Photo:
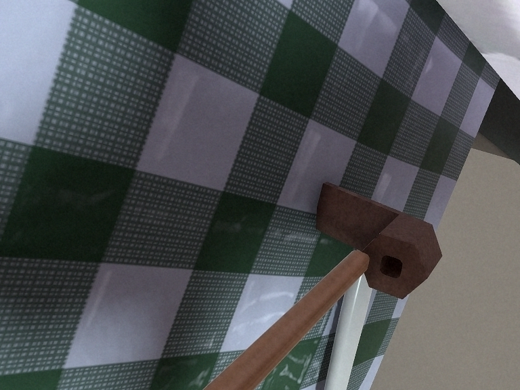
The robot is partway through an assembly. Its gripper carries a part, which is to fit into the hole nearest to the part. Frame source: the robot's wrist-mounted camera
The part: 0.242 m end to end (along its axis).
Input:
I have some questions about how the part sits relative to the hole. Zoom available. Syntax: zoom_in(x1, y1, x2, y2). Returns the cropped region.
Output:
zoom_in(320, 190, 430, 300)
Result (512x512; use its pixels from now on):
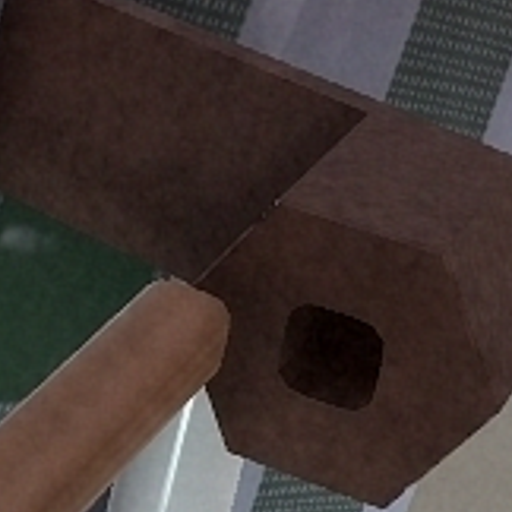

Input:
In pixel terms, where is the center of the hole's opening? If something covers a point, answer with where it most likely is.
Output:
(330, 357)

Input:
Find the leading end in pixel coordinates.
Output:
(188, 322)

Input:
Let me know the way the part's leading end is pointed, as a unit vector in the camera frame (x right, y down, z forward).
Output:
[0.52, -0.26, 0.81]

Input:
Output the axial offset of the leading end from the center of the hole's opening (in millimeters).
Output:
5.6 mm

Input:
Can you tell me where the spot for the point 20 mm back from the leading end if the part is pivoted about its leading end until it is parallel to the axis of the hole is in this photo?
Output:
(65, 442)

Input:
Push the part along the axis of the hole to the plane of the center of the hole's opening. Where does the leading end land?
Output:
(218, 292)

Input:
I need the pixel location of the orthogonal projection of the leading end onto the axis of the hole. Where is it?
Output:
(303, 389)

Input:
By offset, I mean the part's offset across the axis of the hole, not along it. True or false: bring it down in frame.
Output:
True

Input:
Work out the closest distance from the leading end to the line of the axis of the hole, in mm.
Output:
8.5 mm
